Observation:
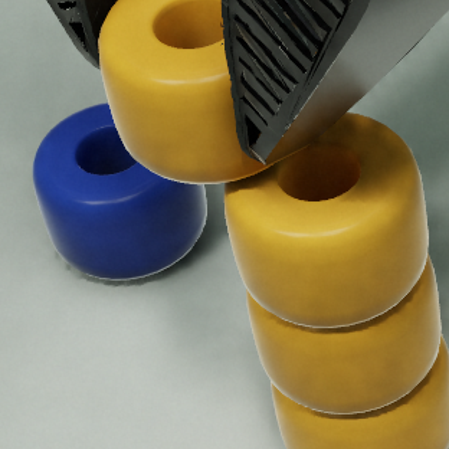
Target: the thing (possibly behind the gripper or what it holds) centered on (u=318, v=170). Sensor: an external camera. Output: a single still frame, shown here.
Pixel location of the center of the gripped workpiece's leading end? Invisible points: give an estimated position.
(218, 124)
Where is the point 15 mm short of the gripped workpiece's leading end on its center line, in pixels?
(200, 43)
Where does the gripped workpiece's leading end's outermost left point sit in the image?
(125, 142)
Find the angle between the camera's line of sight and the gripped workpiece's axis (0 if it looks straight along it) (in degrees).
49 degrees
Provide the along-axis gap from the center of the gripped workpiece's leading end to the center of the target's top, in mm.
1.1 mm
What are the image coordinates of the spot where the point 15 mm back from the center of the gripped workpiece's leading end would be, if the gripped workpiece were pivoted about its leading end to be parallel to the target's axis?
(200, 43)
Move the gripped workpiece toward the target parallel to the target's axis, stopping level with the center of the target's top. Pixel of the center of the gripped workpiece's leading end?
(219, 130)
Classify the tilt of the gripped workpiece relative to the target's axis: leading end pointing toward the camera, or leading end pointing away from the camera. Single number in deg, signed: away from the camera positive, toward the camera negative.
-1
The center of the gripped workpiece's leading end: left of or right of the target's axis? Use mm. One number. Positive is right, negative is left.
-12.5
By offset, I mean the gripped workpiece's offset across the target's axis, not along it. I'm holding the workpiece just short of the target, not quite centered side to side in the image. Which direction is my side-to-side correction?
Rightward.
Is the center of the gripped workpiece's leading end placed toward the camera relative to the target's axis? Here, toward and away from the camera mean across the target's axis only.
No
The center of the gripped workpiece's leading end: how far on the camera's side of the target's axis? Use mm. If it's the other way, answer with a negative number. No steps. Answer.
-11.9
